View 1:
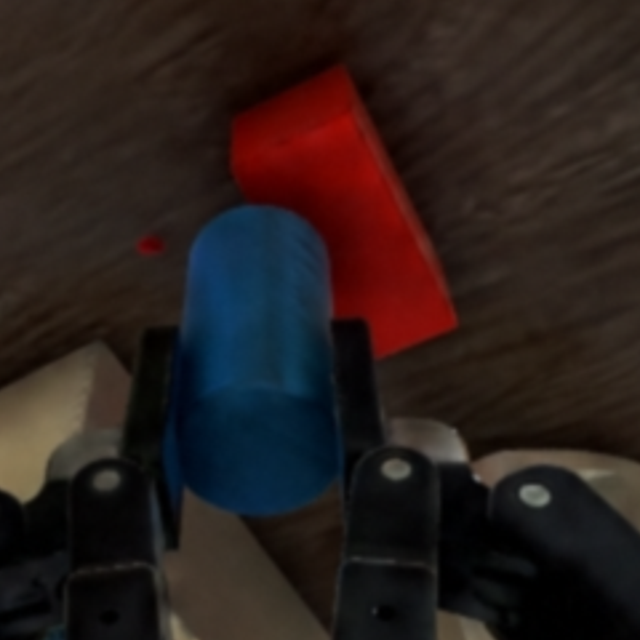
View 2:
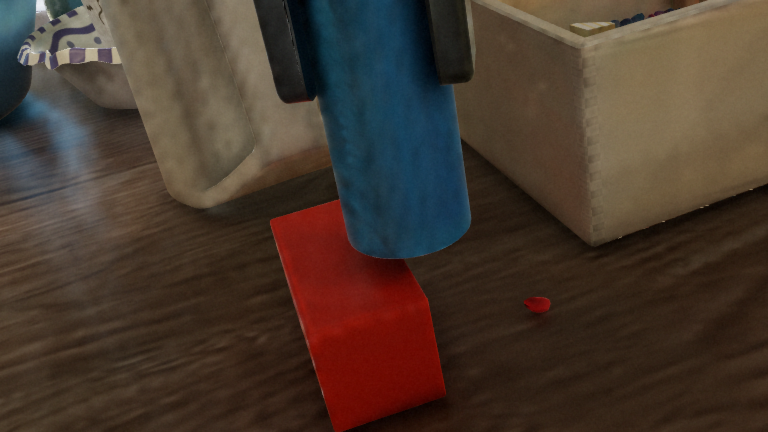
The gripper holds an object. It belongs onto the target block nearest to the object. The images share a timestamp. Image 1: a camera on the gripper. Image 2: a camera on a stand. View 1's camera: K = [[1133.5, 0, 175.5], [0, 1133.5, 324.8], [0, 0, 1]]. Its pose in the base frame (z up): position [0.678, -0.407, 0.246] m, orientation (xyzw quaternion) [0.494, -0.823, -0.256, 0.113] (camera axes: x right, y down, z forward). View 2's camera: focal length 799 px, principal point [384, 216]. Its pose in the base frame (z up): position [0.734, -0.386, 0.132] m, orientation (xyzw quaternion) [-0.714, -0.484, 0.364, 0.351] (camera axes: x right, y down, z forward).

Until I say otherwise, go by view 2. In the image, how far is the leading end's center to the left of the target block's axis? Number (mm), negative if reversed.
-17.9

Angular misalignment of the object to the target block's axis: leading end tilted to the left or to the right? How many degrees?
1° left

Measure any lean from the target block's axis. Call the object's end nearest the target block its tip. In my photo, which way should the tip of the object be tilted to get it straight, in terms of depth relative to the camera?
Away from the camera

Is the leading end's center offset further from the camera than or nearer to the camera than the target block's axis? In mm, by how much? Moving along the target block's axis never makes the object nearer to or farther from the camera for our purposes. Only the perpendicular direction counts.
6.5 mm nearer

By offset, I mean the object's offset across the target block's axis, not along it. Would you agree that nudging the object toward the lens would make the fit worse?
Yes
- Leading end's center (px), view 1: [258, 264]
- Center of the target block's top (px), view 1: [347, 251]
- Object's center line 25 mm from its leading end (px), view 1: [257, 333]
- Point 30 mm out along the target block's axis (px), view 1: [357, 326]
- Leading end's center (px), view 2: [409, 228]
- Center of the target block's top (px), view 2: [339, 253]
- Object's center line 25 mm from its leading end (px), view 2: [392, 130]
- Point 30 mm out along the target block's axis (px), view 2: [312, 144]
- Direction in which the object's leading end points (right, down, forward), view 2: [0.17, 0.88, 0.44]
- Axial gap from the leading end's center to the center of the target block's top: 6.5 mm
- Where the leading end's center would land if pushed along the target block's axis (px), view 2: [413, 251]
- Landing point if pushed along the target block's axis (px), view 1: [259, 249]
